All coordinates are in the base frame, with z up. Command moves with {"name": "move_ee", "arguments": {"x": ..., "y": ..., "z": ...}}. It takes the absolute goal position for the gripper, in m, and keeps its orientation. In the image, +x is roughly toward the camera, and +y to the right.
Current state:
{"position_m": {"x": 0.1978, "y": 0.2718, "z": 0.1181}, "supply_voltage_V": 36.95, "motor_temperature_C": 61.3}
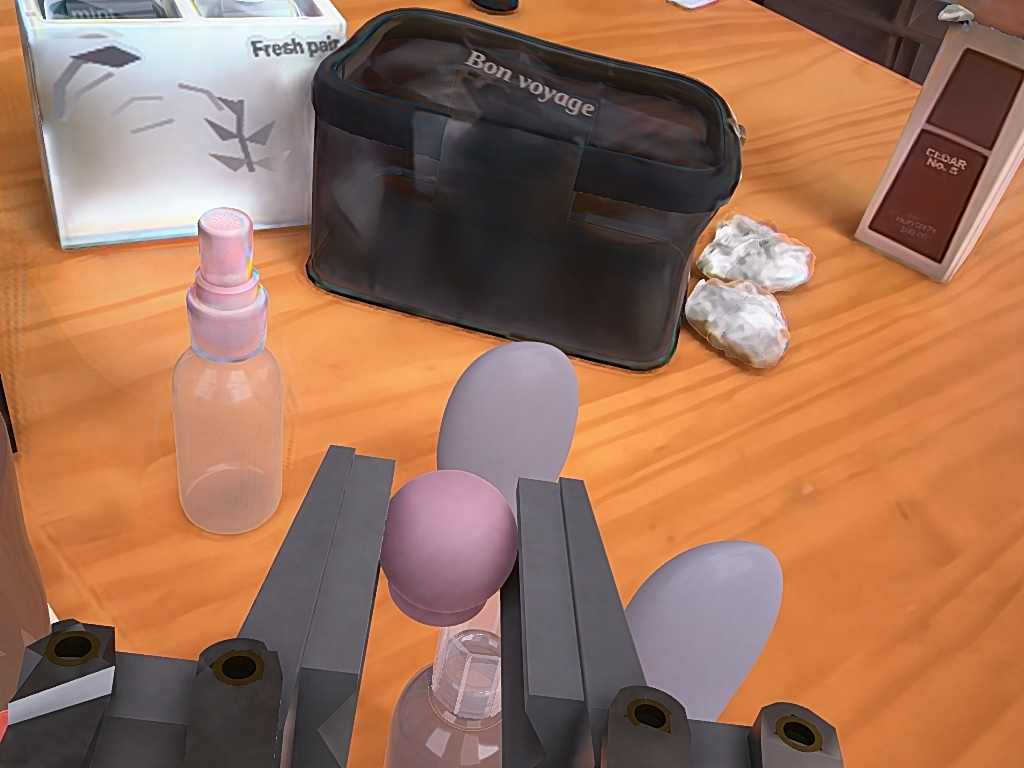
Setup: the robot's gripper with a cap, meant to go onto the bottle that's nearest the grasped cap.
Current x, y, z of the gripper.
{"x": 0.1978, "y": 0.2718, "z": 0.1181}
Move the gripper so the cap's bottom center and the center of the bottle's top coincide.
{"name": "move_ee", "arguments": {"x": 0.1951, "y": 0.2829, "z": 0.1045}}
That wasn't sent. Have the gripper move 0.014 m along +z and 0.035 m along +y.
{"name": "move_ee", "arguments": {"x": 0.1978, "y": 0.3068, "z": 0.1321}}
